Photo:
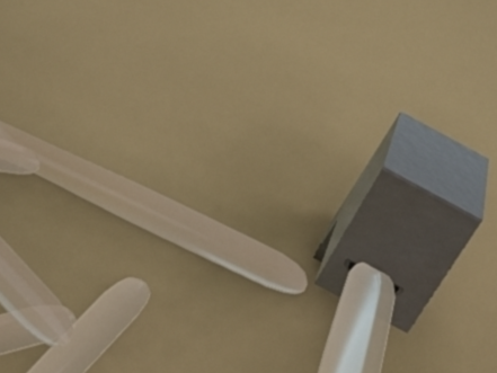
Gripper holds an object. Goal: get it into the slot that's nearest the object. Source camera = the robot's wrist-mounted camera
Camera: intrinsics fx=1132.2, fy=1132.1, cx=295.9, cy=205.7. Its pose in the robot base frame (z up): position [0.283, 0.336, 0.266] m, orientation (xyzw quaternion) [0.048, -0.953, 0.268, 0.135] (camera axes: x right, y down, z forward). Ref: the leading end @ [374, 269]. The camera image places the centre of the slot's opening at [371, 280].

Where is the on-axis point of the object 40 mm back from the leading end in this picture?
[353, 357]

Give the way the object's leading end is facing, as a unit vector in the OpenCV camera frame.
[0.17, -0.39, 0.91]

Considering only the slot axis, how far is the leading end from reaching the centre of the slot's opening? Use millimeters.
1 mm

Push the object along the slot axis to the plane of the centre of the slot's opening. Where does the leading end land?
[374, 267]

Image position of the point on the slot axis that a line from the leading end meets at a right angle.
[370, 282]

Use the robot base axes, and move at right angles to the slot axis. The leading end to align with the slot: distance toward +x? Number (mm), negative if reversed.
0

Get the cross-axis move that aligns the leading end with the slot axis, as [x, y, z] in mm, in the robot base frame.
[-0.2, 1.8, -3.0]

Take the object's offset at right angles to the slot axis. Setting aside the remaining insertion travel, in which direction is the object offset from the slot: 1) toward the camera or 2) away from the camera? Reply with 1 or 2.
1

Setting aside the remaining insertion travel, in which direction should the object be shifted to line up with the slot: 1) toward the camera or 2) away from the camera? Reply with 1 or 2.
2

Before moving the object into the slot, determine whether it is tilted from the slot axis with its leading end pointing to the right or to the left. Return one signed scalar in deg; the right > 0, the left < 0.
-1

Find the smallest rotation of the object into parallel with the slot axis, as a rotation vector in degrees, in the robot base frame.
[-2, 1, 0]

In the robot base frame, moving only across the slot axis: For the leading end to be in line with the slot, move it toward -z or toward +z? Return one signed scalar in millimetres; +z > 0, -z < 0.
-3

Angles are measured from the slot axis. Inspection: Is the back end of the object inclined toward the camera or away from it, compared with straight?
The back end is inclined 2° toward the camera.

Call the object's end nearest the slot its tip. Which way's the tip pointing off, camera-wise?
Away from the camera.
